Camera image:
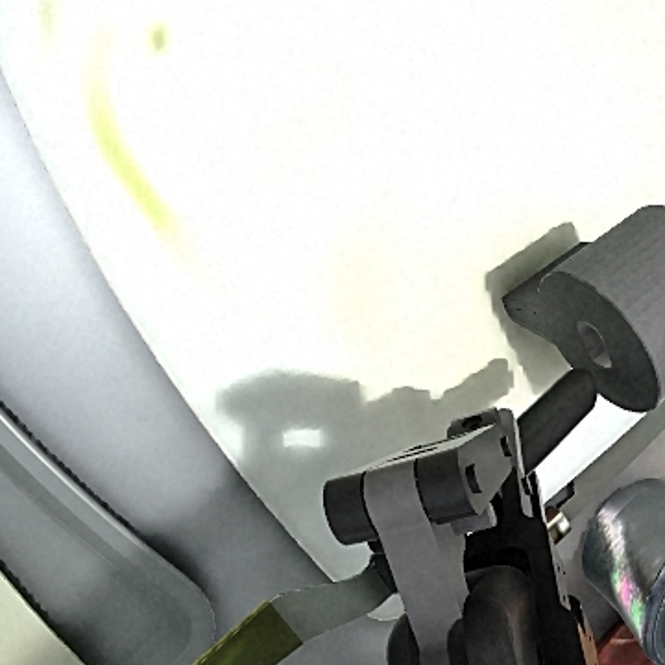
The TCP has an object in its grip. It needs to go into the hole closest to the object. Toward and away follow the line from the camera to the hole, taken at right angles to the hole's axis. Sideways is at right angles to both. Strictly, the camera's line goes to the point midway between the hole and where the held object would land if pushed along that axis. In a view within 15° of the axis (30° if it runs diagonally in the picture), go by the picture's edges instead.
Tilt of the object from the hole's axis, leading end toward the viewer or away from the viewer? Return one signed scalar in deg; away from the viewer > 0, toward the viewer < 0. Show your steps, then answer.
If it were straight, the object would be seen about 68° from end-on
It's seen about 52° from end-on
Its rear end leans 68 - 52 = 16° toward the viewer, so its leading end points away from the viewer
So: 16
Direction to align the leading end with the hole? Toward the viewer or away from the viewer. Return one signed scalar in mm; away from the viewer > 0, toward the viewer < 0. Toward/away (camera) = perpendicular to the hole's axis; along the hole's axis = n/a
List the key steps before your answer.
Leading end at (588,381), hole at (595,346)
Gap along the axis ≈ 6.3 mm
Pushed straight in, it lands at (601,371)
Its miss has a component of 11.2 px away from the viewer
Scale that way ≈ 1.15 px/mm
Offset = 11.2 / 1.15 = 9.7 mm
So: -9.7
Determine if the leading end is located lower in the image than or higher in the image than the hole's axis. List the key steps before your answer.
Leading end at (588,381), hole at (595,346)
Gap along the axis ≈ 6.3 mm
Pushed straight in, it lands at (601,371)
Its miss has a component of 23.3 px toward the bottom of the picture
Scale that way ≈ 2.78 px/mm
Offset = 23.3 / 2.78 = 8.4 mm
So: lower
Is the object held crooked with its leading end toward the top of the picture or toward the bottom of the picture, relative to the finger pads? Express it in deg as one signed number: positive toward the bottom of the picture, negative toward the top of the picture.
0
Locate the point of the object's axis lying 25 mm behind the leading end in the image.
(547,422)
